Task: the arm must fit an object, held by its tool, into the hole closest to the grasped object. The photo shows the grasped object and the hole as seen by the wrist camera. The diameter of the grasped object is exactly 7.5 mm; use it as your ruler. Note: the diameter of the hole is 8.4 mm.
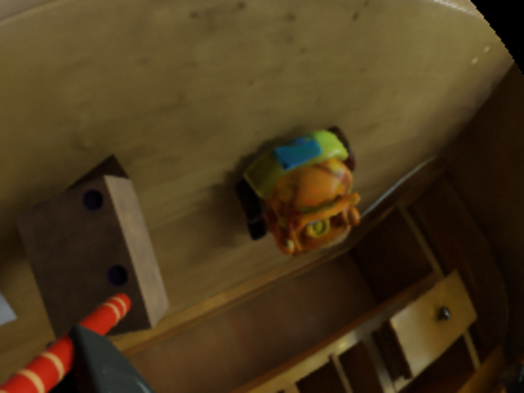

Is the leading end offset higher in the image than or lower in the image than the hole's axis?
Lower
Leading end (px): (121, 302)
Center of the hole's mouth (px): (117, 275)
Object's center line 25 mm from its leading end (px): (93, 327)
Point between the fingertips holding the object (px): (79, 340)
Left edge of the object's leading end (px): (111, 301)
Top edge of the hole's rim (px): (117, 265)
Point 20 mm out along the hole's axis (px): (98, 287)
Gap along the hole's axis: 19.9 mm
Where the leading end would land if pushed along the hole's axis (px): (138, 288)
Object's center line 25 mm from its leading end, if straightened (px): (92, 326)
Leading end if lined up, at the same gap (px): (98, 287)
